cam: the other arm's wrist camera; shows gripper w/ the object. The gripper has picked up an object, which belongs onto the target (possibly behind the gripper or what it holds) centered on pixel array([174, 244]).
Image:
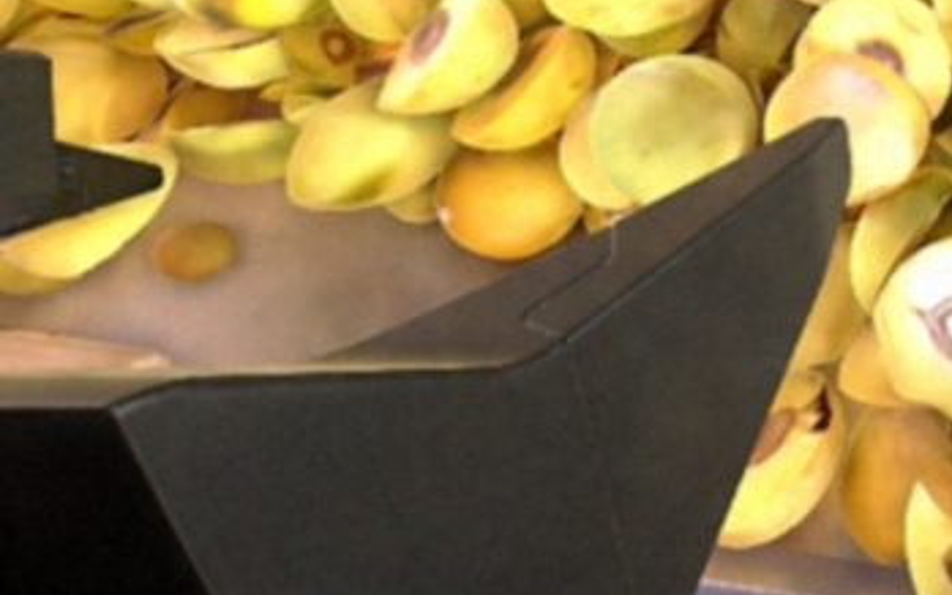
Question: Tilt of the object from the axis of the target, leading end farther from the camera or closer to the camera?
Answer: Closer

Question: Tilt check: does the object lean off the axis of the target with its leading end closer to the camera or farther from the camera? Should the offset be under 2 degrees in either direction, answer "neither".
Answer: Closer

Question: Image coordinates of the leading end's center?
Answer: (112, 208)

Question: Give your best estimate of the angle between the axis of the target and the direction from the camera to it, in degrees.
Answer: 51.5 degrees

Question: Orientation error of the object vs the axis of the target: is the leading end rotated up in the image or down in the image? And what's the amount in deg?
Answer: Down, 0.5 degrees

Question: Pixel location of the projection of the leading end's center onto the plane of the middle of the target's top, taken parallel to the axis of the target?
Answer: (190, 227)

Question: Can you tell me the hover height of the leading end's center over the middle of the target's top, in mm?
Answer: 35 mm
